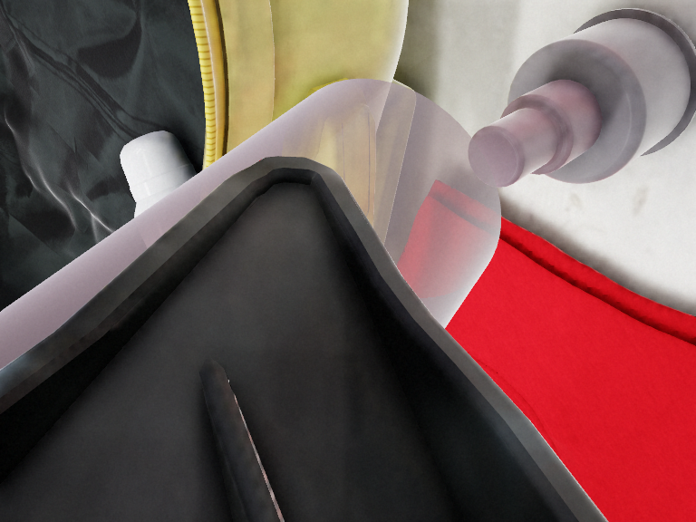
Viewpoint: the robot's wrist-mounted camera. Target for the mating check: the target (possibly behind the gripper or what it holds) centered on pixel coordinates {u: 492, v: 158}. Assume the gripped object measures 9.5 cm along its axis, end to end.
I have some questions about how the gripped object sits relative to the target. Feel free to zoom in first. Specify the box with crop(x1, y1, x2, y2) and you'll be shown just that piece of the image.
crop(260, 0, 650, 390)
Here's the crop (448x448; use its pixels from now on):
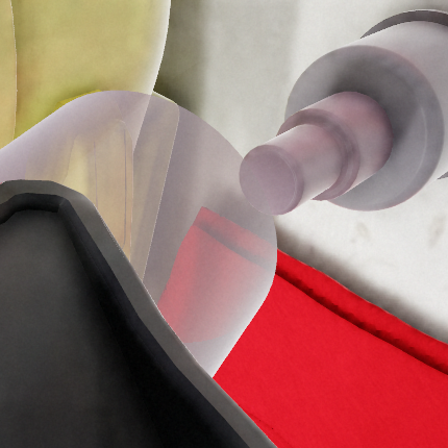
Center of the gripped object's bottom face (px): (141, 226)
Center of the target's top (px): (267, 182)
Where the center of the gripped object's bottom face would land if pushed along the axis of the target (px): (271, 158)
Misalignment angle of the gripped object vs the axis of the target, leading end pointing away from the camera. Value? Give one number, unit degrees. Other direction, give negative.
5.0
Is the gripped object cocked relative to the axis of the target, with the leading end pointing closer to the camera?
No
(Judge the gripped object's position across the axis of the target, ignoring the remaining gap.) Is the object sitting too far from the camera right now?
No
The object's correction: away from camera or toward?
Away from the camera.
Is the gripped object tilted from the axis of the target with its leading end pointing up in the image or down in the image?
Up
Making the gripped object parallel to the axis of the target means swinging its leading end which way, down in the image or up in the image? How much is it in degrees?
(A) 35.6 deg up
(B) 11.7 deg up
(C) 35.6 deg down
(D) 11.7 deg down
D
